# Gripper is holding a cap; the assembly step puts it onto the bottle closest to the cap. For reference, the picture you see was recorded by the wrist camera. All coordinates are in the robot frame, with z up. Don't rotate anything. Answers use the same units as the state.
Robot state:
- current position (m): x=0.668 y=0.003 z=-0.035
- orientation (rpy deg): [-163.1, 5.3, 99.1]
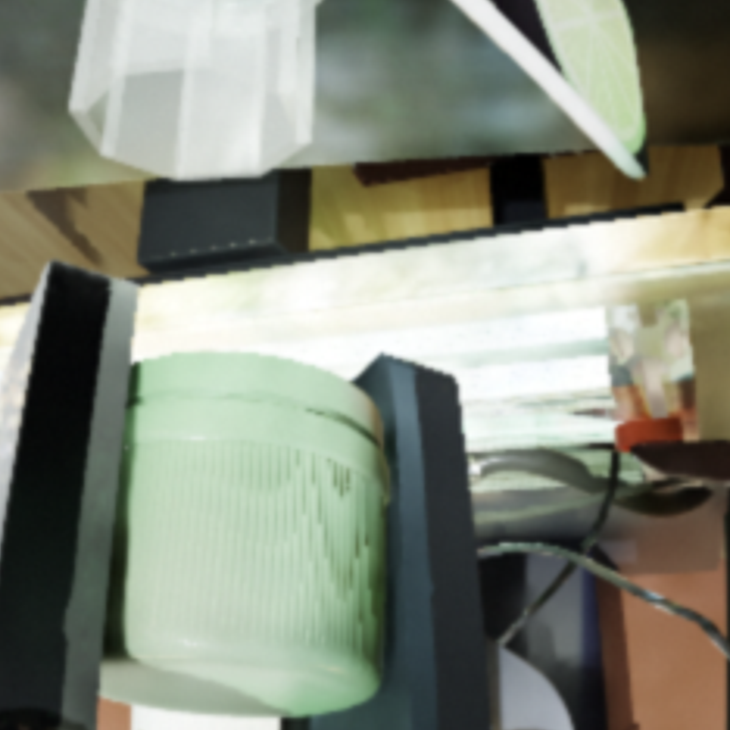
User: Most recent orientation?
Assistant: [-163.1, 5.3, 99.1]
